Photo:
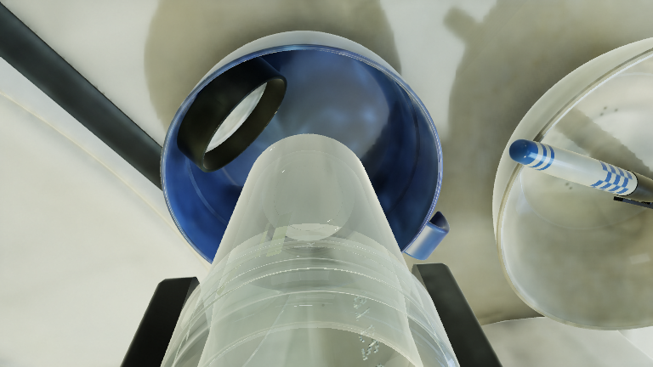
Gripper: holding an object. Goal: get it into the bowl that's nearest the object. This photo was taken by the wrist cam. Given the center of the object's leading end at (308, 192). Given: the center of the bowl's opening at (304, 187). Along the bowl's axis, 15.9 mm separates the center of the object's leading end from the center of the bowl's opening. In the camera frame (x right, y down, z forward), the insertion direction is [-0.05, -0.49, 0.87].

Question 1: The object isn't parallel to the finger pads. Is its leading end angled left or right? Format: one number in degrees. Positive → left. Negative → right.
-1
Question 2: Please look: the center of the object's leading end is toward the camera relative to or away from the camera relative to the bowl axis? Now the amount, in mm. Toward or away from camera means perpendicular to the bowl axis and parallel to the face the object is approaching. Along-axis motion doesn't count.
toward, 7 mm
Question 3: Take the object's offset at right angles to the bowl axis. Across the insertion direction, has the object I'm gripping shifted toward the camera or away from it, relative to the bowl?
It has shifted toward the camera.
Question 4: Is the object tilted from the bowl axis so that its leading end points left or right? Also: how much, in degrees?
0°
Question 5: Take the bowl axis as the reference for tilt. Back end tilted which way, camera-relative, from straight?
Toward the camera.
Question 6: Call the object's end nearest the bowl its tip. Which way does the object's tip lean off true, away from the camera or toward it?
Away
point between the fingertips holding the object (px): (308, 303)
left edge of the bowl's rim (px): (166, 190)
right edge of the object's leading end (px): (368, 191)
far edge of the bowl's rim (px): (307, 290)
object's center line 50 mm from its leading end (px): (309, 258)
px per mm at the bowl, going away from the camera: 2.3
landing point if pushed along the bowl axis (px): (307, 171)
